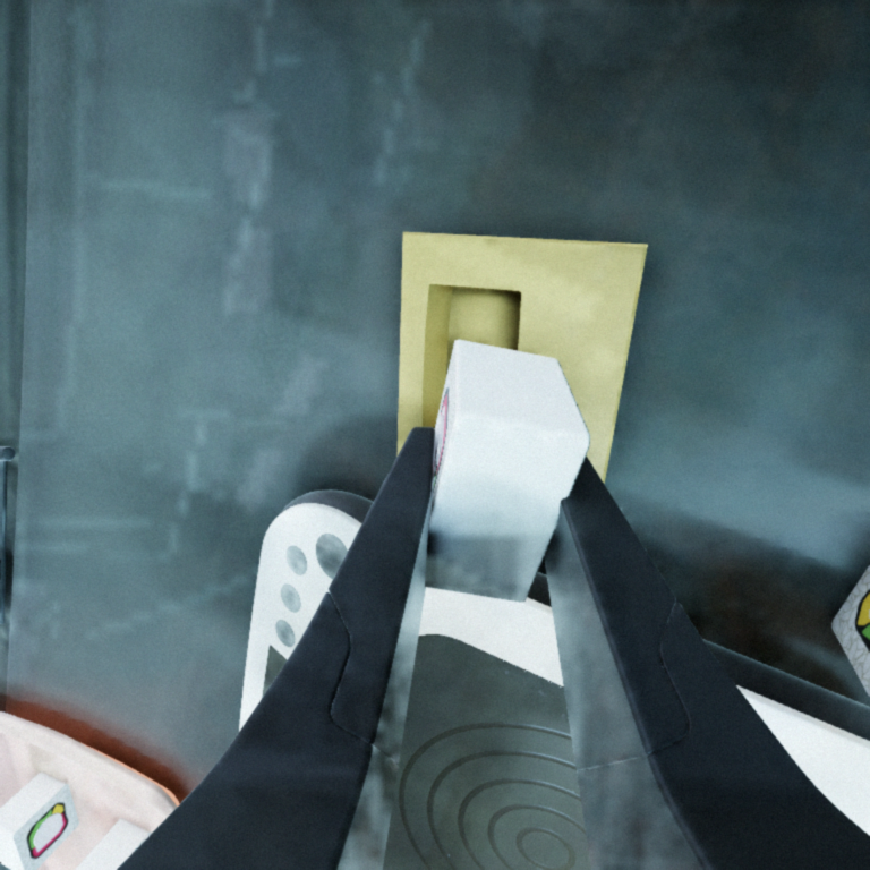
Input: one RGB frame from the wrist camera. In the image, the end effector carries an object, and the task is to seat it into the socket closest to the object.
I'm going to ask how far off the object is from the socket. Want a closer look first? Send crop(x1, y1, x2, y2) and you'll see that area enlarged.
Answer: crop(260, 230, 630, 600)
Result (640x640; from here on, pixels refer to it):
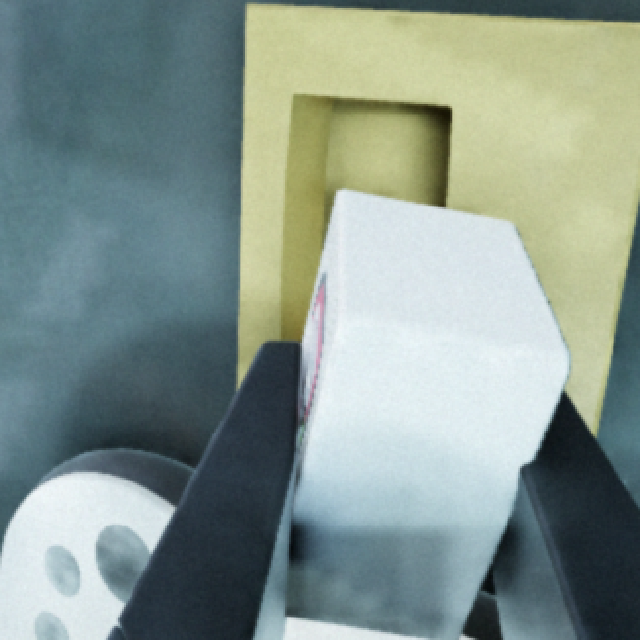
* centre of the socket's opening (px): [359, 242]
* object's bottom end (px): [387, 337]
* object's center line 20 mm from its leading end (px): [397, 435]
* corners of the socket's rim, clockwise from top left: [288, 92], [456, 106], [426, 384], [277, 359]
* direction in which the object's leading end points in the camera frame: [0.03, -0.52, 0.85]
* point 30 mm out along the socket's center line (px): [281, 303]
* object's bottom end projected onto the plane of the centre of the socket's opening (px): [410, 309]
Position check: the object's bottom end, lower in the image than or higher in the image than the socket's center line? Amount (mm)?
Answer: 8.5 mm lower
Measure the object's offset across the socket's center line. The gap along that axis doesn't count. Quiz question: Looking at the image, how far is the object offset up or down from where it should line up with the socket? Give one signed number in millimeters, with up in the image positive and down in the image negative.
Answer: -8.5 mm
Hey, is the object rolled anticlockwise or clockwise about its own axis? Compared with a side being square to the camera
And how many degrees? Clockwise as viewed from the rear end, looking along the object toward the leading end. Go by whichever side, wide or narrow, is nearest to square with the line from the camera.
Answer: 19° clockwise
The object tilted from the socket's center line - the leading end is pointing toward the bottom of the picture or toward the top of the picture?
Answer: up
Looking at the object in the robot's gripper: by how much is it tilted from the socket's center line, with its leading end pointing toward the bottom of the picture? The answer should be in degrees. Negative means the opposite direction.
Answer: -12
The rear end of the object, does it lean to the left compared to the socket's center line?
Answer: no
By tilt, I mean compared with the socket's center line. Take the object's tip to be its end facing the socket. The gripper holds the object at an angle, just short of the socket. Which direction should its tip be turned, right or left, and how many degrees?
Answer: Right, 17 degrees
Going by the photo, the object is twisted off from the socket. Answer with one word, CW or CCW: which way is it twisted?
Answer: CW
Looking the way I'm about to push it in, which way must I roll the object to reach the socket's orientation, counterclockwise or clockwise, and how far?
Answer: Counterclockwise, 10°.
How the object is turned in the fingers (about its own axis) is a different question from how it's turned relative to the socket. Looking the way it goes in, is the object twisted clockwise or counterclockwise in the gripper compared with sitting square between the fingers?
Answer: It's twisted clockwise in the gripper.
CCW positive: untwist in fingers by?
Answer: +11°
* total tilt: 21°
